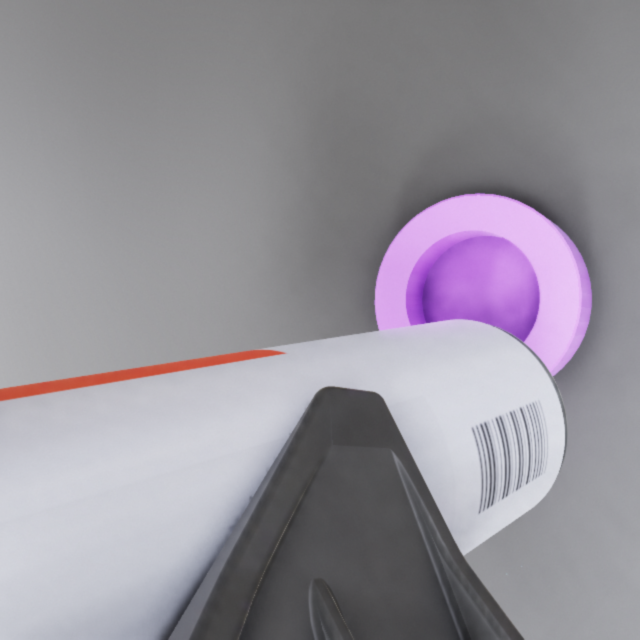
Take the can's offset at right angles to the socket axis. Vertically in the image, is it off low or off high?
Low
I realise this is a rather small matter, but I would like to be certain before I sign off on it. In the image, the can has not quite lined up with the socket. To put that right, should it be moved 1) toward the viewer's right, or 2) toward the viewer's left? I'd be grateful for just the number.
2
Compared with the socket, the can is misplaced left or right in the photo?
Right
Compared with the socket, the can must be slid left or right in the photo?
Left
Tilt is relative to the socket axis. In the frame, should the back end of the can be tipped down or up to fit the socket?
up
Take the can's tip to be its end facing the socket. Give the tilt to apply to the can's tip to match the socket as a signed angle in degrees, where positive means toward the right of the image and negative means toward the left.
-12.5°
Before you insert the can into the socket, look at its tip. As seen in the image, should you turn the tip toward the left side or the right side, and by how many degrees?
The left side, 12.5 degrees
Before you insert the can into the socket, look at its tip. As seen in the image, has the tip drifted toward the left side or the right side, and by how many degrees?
The right side, 12.5 degrees
